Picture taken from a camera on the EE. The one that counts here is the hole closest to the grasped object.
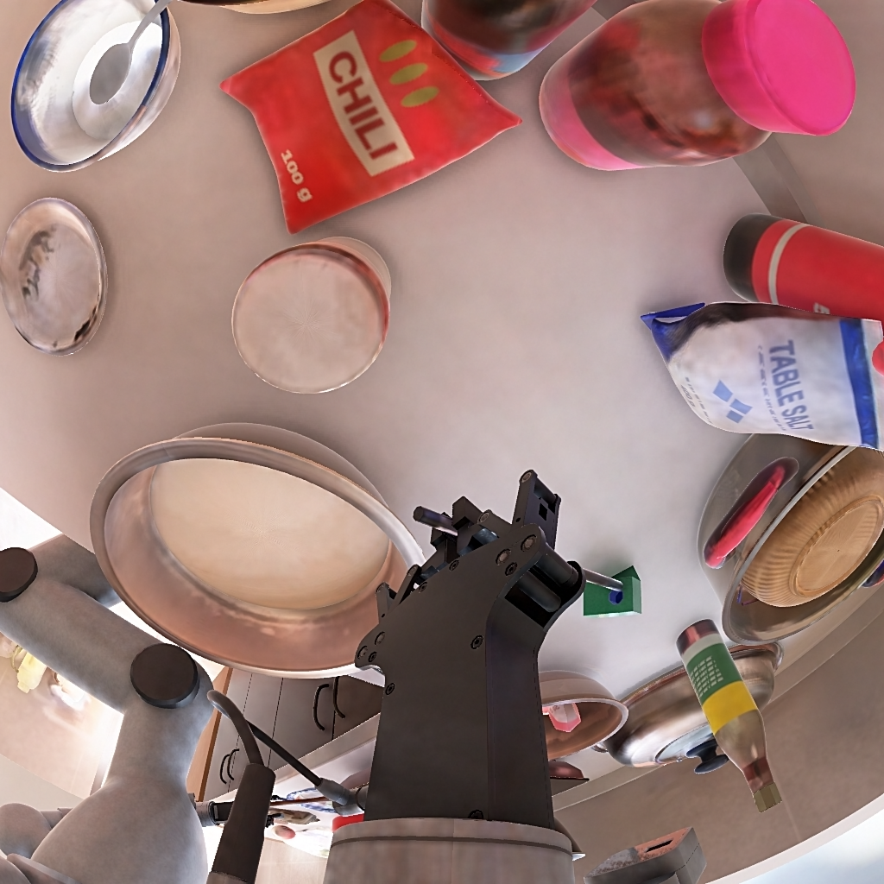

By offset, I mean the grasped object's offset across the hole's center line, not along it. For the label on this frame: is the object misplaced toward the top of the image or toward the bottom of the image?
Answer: Top
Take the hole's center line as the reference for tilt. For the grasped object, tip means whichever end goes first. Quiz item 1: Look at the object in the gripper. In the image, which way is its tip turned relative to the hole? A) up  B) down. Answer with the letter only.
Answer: A
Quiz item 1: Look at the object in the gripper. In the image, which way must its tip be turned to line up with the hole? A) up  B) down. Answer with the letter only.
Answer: B
